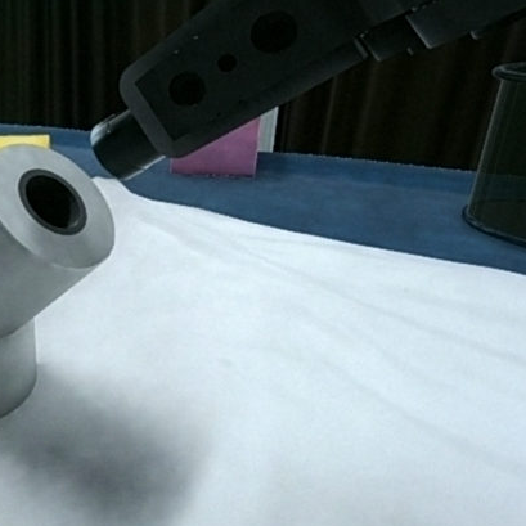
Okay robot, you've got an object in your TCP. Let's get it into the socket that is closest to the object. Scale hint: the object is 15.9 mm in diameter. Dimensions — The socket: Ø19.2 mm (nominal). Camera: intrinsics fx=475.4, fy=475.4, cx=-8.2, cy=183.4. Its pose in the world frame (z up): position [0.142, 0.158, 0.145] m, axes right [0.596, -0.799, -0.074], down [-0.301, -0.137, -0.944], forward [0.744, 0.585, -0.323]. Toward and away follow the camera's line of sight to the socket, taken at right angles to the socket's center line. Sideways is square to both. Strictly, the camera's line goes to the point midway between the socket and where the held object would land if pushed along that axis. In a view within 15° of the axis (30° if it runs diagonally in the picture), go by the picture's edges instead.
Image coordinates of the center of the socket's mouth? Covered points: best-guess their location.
(53, 200)

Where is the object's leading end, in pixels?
(112, 152)

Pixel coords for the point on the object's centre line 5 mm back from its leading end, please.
(126, 143)

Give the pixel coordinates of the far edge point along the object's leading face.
(122, 141)

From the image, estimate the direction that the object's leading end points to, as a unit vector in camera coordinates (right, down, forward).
[-0.58, 0.42, 0.70]

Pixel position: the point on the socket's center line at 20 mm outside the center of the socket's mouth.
(93, 158)

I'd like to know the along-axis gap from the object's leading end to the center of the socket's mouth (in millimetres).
25.5

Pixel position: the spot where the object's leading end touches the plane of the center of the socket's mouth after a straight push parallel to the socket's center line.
(58, 207)

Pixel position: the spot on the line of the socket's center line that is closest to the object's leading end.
(105, 145)

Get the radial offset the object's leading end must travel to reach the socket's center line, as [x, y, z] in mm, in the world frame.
[0.2, 1.8, 1.7]

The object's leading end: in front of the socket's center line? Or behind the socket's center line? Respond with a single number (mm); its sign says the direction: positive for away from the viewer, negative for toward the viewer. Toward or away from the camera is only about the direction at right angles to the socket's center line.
-0.5

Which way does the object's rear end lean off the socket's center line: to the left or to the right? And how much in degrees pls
12° right

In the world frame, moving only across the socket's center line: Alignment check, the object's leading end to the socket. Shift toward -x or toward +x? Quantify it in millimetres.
0.2 mm +x

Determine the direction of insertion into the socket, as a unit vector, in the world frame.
[0.05, 0.67, -0.74]

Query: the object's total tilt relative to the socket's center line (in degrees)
12
